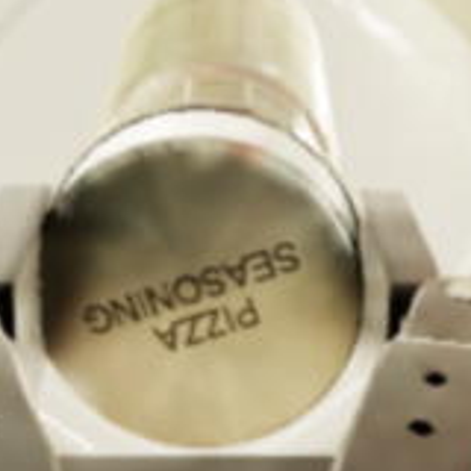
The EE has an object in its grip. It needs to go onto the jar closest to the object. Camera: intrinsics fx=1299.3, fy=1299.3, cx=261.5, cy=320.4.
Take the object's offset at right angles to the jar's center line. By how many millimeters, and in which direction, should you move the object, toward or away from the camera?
2.4 mm away from the camera

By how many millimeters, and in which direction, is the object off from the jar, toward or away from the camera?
2.4 mm toward the camera

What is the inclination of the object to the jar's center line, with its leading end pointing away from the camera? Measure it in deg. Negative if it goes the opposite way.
5.4

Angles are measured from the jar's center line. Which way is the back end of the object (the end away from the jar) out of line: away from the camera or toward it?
Toward it

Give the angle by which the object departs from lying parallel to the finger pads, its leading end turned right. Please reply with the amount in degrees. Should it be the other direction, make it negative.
3.8

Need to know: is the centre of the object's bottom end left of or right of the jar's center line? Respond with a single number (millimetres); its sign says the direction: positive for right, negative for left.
-0.5
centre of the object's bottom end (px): [204, 263]
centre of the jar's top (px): [211, 211]
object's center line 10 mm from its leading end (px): [199, 288]
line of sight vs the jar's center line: 22.8 deg
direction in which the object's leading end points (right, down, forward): [0.02, -0.38, 0.93]
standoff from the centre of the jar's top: 24.5 mm
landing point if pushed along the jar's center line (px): [209, 196]
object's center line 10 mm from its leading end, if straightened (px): [201, 295]
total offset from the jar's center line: 2.5 mm
